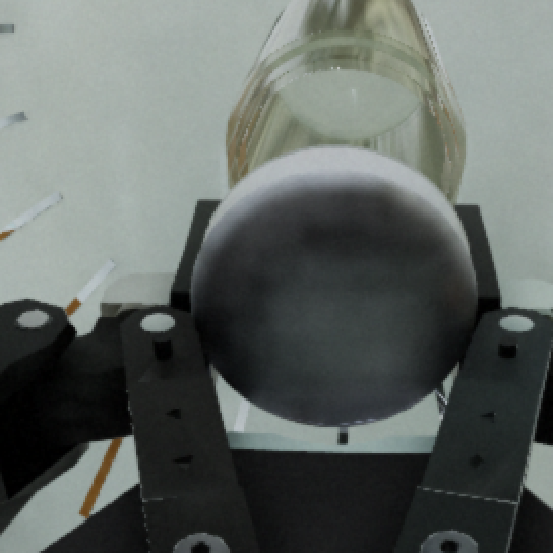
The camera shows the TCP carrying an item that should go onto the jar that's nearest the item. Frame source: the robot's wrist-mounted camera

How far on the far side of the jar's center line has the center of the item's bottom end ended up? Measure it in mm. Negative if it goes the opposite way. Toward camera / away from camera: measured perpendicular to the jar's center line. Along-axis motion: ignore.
16.2
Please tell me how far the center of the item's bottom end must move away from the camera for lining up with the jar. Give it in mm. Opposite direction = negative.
-16.2
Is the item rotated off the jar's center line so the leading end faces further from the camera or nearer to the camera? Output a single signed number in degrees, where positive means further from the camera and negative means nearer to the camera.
2
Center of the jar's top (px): [343, 174]
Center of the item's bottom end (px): [335, 273]
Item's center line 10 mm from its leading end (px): [333, 298]
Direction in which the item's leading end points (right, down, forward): [0.06, -0.18, 0.98]
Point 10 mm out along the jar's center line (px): [342, 195]
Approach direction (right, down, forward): [0.07, -0.20, 0.98]
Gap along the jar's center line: 3.5 mm
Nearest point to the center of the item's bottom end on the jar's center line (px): [343, 181]
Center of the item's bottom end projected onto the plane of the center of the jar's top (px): [335, 264]
